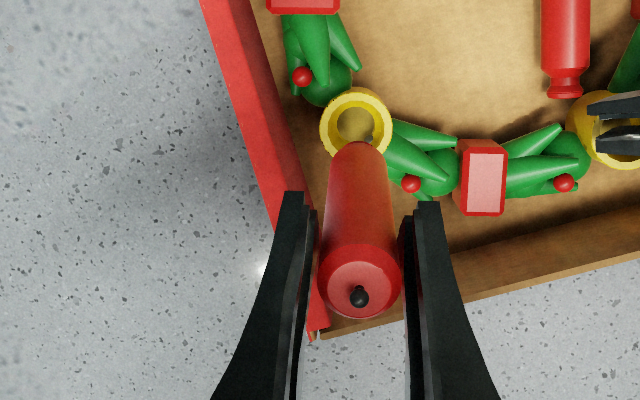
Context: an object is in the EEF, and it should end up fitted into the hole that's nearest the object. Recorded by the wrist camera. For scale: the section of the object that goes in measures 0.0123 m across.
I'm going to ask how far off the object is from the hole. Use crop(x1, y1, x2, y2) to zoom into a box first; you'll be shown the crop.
crop(270, 40, 450, 220)
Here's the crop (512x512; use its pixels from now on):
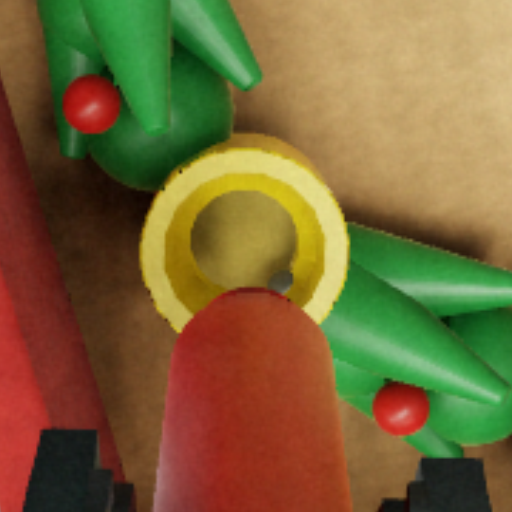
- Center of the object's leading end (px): (251, 339)
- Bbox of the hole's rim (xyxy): [164, 172, 325, 332]
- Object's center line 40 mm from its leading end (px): (252, 485)
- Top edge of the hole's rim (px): (245, 171)
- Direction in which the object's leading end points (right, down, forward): [0.05, -0.36, 0.93]

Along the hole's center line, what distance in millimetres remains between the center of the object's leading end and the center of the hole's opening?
Unclear when looking along the axis: probably 17 to 41 mm. A side view would settle it.
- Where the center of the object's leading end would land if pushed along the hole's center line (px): (248, 302)

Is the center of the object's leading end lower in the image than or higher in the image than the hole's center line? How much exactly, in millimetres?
Lower, 5.7 mm

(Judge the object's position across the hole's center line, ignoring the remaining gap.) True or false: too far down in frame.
True

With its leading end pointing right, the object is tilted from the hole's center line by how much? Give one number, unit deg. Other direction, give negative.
0

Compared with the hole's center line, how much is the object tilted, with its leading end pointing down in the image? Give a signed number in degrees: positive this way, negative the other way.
-8

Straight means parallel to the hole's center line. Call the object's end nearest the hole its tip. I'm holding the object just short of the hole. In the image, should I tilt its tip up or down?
Down
